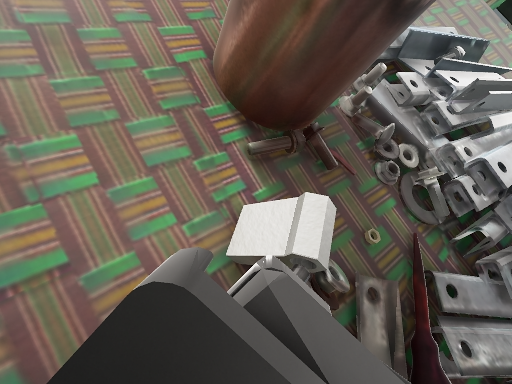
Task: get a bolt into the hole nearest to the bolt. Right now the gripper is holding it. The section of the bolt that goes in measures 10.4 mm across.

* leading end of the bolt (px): (302, 268)

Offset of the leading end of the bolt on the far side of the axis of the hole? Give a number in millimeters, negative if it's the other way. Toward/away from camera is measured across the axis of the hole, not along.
+2
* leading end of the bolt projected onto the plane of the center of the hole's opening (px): (303, 264)
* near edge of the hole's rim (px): (303, 258)

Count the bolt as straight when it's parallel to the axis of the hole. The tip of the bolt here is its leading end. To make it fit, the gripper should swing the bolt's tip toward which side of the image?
Left
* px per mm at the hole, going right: 1.9
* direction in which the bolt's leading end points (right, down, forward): [0.61, -0.66, 0.43]
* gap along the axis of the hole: 2 mm
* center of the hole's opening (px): (303, 263)
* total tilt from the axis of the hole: 21.5°
